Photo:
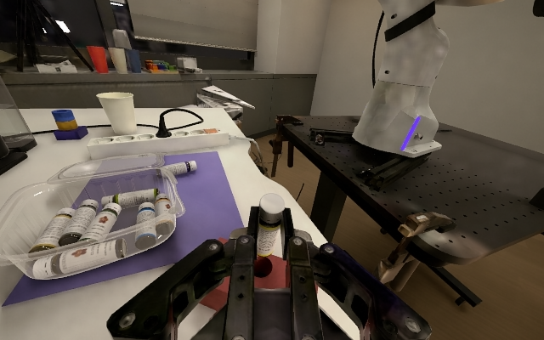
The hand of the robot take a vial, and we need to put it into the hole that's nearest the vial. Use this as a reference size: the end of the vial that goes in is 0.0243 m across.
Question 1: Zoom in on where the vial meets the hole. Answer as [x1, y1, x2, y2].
[160, 140, 310, 290]
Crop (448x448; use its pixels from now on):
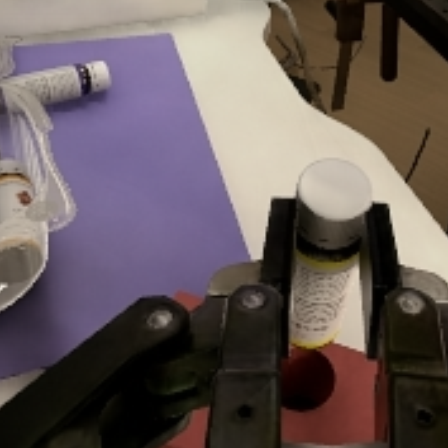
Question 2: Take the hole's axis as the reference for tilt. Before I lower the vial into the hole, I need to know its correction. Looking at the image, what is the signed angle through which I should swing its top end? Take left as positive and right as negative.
3°
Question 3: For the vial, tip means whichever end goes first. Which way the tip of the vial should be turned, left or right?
It should be turned to the right.
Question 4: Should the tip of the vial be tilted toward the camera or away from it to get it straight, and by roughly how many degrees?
Toward the camera, 14°
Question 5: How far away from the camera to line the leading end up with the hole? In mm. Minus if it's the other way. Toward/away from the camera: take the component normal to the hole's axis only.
-9.6
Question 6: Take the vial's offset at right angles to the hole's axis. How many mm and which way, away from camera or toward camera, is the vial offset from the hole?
9.6 mm away from the camera.
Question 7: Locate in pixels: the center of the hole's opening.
[300, 377]
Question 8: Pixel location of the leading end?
[308, 318]
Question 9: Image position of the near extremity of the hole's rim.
[297, 411]
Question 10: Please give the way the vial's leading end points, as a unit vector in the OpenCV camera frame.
[-0.12, 0.72, 0.69]
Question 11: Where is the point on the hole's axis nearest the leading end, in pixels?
[304, 341]
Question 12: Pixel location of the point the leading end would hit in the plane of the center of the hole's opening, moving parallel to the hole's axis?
[305, 354]
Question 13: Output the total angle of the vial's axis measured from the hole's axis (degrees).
15
